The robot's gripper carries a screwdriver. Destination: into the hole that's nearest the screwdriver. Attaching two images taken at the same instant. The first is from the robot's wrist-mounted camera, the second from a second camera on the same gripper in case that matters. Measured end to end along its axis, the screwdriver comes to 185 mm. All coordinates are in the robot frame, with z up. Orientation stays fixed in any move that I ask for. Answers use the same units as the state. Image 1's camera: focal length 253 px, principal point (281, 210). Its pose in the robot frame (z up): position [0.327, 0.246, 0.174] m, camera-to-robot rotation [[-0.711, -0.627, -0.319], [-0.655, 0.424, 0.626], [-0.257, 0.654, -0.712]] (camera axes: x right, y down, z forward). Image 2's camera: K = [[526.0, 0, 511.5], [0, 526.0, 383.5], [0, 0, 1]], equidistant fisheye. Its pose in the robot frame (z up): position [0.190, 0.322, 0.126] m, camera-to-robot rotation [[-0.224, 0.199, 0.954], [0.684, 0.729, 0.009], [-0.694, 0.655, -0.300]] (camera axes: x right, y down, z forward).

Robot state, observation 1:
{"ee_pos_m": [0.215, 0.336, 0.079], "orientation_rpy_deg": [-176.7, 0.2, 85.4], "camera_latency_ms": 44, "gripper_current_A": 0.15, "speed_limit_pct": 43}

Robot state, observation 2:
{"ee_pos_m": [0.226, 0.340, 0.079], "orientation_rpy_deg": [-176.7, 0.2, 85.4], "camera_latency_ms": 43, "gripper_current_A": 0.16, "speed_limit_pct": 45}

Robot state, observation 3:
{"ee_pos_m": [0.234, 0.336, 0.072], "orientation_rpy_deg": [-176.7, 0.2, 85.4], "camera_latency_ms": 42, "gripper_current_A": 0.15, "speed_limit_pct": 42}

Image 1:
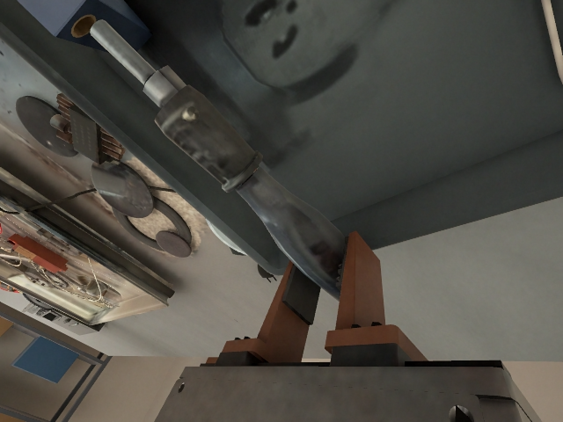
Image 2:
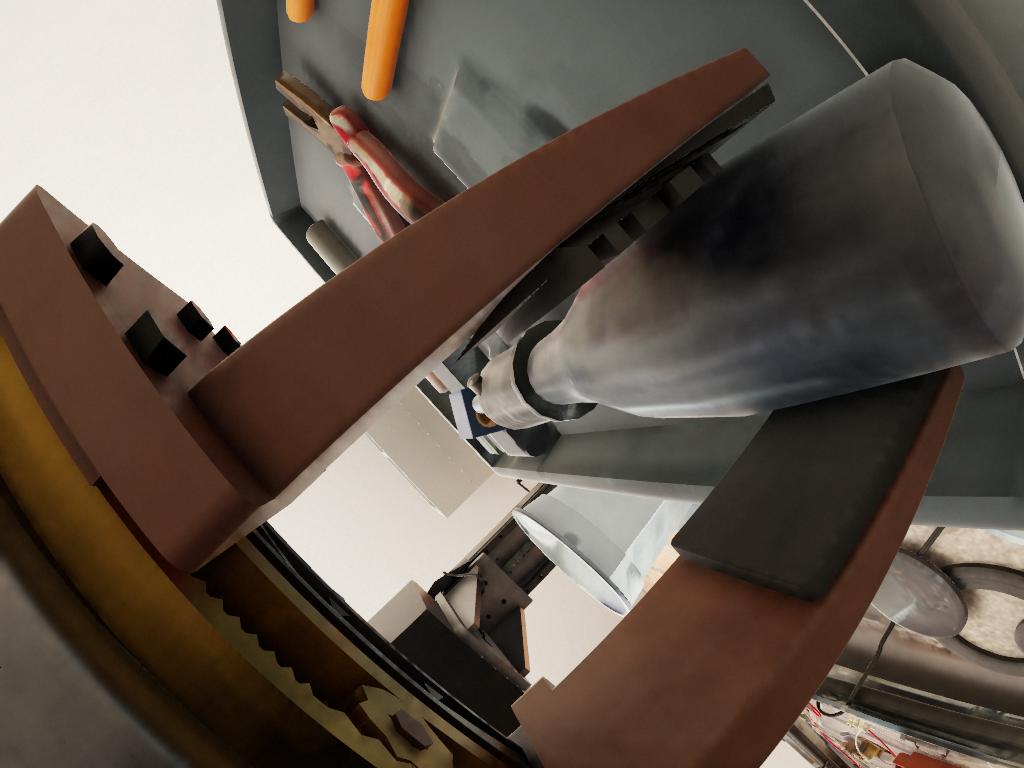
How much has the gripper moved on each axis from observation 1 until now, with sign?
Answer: [0.019, 0.000, -0.007]
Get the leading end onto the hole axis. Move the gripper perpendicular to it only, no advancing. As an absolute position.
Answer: [0.235, 0.341, 0.071]
